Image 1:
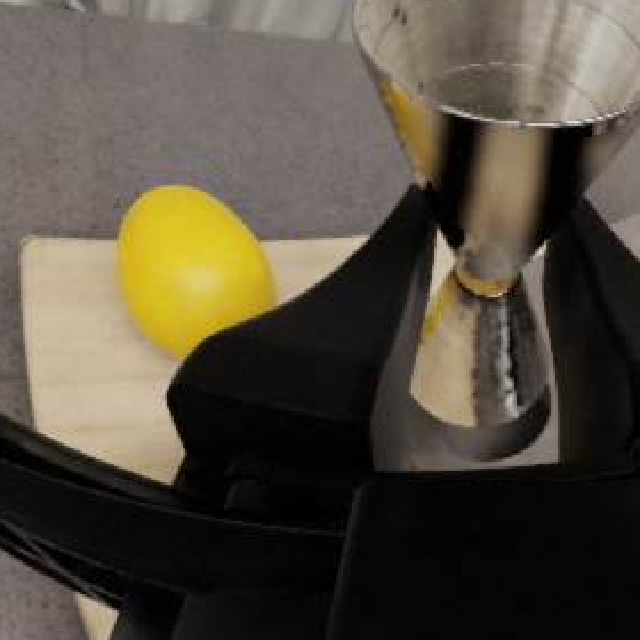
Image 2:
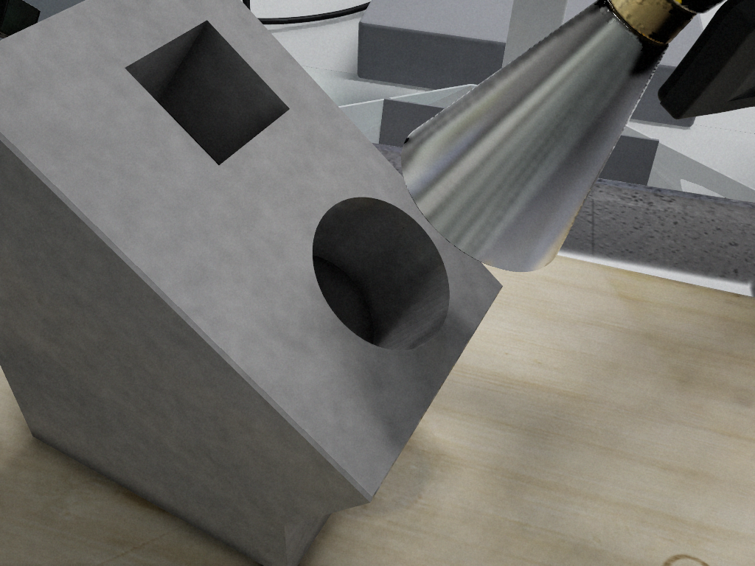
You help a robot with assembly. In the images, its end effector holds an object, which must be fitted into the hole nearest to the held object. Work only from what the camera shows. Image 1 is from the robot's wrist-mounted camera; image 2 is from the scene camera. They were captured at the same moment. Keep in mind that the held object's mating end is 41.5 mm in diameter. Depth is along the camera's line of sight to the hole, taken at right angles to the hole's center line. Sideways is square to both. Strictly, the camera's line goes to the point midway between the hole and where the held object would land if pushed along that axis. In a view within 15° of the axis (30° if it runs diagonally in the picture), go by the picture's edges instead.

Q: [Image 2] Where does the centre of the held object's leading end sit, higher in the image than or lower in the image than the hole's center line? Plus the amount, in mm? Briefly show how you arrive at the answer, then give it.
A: Leading end at (483, 193), hole at (384, 271)
Gap along the axis ≈ 39.1 mm
Pushed straight in, it lands at (383, 263)
Its miss has a component of 7.3 px toward the top of the picture
Scale that way ≈ 3.88 px/mm
Offset = 7.3 / 3.88 = 1.9 mm
So: Higher, 1.9 mm
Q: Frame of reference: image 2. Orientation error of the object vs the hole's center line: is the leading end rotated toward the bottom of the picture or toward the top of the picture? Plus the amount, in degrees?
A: Down, 12°
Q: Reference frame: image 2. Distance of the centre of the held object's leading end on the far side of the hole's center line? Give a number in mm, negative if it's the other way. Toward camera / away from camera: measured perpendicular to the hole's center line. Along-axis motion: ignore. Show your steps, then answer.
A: Image 2: leading end at (483, 193), hole at (384, 271)
Image 1: leading end at (475, 359), hole at (487, 403)
Let g be the gap along the axis, d the offset away from image 2's camera, and s the offset downward in image 2
s ≈ -1.9 mm
In image 2 it looks 27.4 mm out along the axis: 0.68 g + 0.73 d + 0.01 s = 27.4
In image 1 it looks 13.1 mm out along the axis: 0.37 g - 0.91 d + 0.19 s = 13.1
Solving: g = 39.1 mm, d = 1.1 mm
So: 1.1
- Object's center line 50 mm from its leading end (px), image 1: (488, 265)
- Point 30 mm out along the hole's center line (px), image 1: (473, 369)
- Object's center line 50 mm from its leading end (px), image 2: (646, 10)
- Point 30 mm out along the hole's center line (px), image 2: (459, 220)
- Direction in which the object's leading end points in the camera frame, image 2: [-0.46, 0.54, 0.70]
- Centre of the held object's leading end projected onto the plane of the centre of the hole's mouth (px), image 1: (493, 405)
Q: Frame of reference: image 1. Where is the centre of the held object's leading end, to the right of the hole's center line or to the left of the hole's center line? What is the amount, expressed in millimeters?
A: Right, 1.6 mm
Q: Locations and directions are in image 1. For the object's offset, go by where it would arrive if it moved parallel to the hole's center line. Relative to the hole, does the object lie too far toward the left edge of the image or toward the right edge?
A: It lies too far toward the right edge.
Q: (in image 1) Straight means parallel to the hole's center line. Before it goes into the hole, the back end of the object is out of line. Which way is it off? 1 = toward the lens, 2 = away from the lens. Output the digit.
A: 1
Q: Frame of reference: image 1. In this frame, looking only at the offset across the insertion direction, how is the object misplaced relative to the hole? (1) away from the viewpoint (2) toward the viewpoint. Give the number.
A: 2
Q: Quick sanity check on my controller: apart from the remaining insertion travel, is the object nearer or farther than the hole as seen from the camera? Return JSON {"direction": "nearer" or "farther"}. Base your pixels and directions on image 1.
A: {"direction": "nearer"}
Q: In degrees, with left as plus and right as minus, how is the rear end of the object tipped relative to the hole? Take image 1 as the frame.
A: -11°
